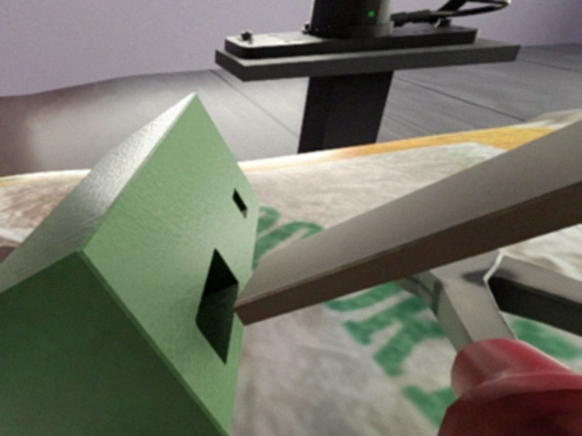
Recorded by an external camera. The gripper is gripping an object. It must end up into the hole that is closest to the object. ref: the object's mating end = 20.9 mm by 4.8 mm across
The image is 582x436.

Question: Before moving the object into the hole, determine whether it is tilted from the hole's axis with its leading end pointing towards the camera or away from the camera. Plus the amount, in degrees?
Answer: away, 11°
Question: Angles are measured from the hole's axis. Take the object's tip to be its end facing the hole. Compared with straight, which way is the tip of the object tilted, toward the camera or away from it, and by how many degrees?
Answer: Away from the camera, 11°
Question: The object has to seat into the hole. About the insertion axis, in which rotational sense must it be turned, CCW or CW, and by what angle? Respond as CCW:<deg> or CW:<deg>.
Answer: CCW:9
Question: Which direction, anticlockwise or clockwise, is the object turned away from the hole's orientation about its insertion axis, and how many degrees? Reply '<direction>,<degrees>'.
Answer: clockwise,9
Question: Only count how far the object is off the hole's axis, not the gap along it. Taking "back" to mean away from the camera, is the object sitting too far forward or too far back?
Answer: too far back
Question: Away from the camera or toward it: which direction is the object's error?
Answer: Away from the camera.
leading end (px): x=252, y=288
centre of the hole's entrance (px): x=219, y=300
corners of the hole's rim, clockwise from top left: x=214, y=245, x=239, y=282, x=225, y=366, x=194, y=323
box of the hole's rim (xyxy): [194, 245, 239, 366]
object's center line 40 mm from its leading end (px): x=487, y=201
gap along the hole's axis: 5.2 mm
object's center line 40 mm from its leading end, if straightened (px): x=485, y=200
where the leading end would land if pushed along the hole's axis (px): x=230, y=297
